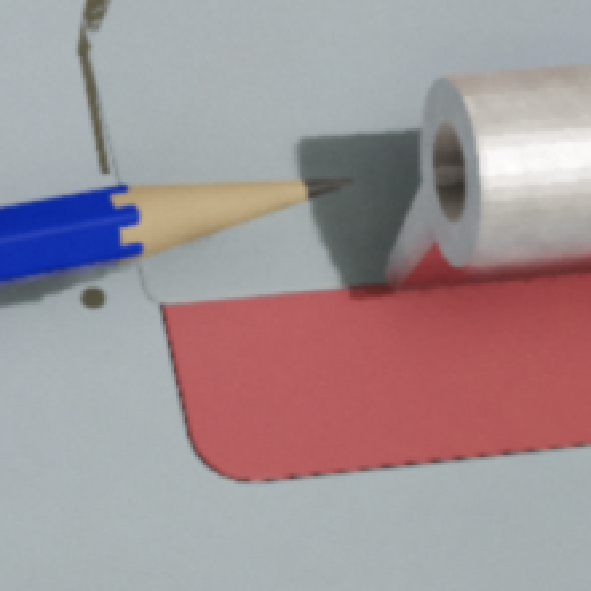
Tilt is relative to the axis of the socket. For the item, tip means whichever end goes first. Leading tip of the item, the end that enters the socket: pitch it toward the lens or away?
Toward the lens

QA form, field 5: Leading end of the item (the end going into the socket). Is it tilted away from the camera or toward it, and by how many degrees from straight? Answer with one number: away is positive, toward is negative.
4°

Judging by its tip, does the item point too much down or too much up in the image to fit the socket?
up

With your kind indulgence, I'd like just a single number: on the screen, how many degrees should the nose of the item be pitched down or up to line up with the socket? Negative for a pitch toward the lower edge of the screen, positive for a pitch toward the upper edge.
-5°

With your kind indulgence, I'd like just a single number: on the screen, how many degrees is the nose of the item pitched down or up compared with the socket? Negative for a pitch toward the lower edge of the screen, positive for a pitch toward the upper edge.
+5°

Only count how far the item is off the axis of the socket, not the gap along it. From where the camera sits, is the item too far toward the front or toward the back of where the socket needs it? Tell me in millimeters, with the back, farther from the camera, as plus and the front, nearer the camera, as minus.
-4.5 mm

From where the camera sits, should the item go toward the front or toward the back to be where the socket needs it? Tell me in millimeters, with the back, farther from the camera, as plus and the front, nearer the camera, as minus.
+4.5 mm

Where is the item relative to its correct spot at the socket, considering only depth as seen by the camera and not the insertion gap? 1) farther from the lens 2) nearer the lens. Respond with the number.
2
